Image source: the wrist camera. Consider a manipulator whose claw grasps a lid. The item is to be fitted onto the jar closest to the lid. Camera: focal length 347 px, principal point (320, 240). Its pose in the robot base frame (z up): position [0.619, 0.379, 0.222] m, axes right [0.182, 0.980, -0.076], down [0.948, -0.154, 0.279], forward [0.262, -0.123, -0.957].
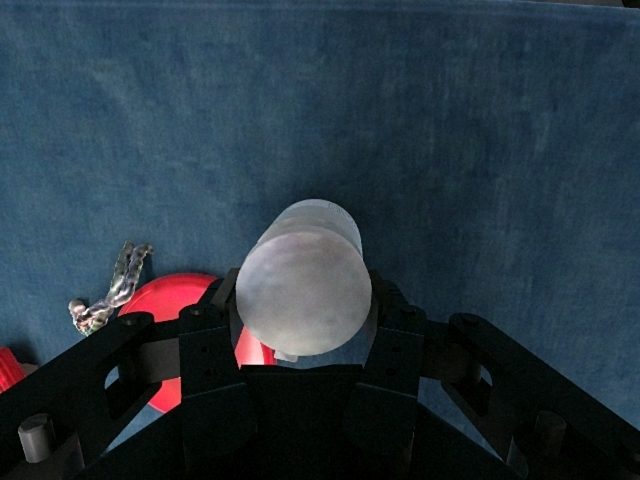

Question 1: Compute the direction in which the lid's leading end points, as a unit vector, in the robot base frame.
[-0.03, -0.11, -0.99]
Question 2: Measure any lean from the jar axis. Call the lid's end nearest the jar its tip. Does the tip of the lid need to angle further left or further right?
Further right
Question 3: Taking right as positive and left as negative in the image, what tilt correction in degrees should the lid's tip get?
6°
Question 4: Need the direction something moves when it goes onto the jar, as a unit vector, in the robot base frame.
[0.00, 0.00, -1.00]
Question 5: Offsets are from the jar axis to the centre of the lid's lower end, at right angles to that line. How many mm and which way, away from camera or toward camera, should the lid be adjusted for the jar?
3.6 mm toward the camera.
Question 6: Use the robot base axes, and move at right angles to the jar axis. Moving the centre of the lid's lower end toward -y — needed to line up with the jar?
No
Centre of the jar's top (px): (306, 271)
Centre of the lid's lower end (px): (304, 286)
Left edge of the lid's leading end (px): (241, 270)
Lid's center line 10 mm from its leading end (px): (304, 297)
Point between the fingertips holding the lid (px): (304, 291)
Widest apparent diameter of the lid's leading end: 128 px
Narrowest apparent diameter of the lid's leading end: 117 px
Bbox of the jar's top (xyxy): [250, 215, 364, 323]
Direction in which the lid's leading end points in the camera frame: [-0.03, -0.29, 0.96]
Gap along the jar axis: 6.7 mm
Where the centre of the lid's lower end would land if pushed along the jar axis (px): (306, 280)
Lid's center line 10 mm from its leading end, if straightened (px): (301, 297)
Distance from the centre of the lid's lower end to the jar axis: 3.7 mm
